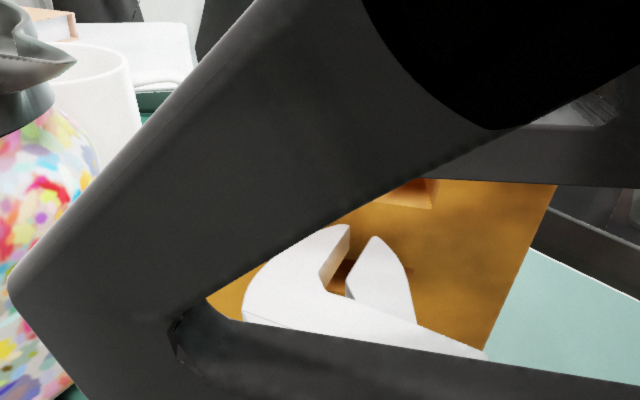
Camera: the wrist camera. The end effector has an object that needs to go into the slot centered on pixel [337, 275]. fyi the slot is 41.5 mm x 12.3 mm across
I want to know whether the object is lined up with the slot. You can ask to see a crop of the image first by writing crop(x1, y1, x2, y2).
crop(210, 10, 530, 330)
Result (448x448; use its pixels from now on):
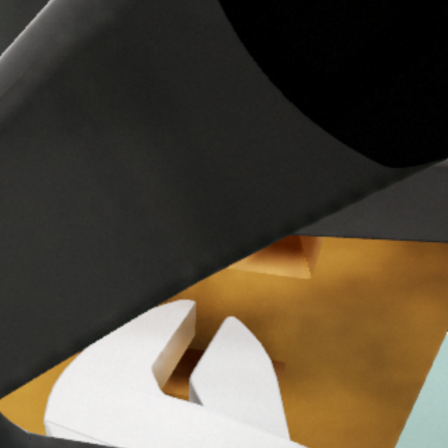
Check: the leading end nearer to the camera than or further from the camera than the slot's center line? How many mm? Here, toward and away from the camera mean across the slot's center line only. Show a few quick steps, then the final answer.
Leading end at x=179, y=316, slot at x=178, y=371
Gap along the axis ≈ 2.4 mm
Pushed straight in, it lands at x=179, y=308
Its miss has a component of 62.4 px nearer to the camera
Scale that way ≈ 4.07 px/mm
Offset = 62.4 / 4.07 = 15.3 mm
=> nearer, 15.3 mm
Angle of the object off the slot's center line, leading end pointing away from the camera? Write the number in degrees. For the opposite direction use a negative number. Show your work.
If it were straight, the object would be seen about 35° from end-on
It's seen about 48° from end-on
Its tail end leans 48 - 35 = 13° further from the camera, so its leading end points nearer to the camera
=> -13
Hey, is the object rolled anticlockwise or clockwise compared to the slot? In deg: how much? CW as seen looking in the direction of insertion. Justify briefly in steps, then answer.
Across its leading end, its midline runs from x=163, y=315 to x=195, y=316
Matched to the slot, that would run from x=163, y=314 to x=195, y=318
So it's rolled about 8° anticlockwise
=> anticlockwise, 8 degrees
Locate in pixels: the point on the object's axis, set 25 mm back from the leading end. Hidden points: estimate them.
x=175, y=433
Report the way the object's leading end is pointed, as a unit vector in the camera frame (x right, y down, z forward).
[0.05, -0.69, 0.72]
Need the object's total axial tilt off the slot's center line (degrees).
13 degrees
